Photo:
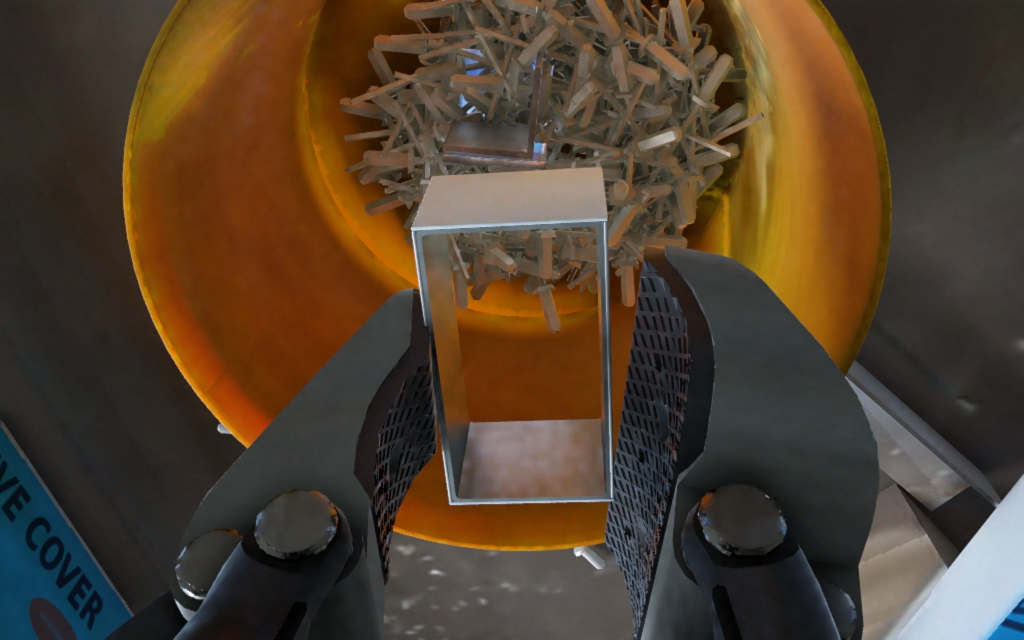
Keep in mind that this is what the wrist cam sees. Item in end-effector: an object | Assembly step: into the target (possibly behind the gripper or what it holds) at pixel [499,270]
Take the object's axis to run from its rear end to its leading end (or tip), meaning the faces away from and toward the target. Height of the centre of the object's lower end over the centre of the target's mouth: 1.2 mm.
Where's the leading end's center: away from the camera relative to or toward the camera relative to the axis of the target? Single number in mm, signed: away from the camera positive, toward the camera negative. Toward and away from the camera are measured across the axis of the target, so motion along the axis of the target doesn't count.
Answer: 5.5
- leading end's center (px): (526, 308)
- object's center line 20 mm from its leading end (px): (520, 375)
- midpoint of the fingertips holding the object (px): (534, 310)
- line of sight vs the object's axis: 28°
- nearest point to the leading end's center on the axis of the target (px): (499, 273)

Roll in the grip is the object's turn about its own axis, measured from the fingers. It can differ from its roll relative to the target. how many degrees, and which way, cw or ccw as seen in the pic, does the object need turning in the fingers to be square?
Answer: 5° cw

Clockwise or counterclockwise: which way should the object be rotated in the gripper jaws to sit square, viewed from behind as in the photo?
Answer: Clockwise
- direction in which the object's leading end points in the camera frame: [0.05, -0.47, 0.88]
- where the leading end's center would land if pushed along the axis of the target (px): (526, 305)
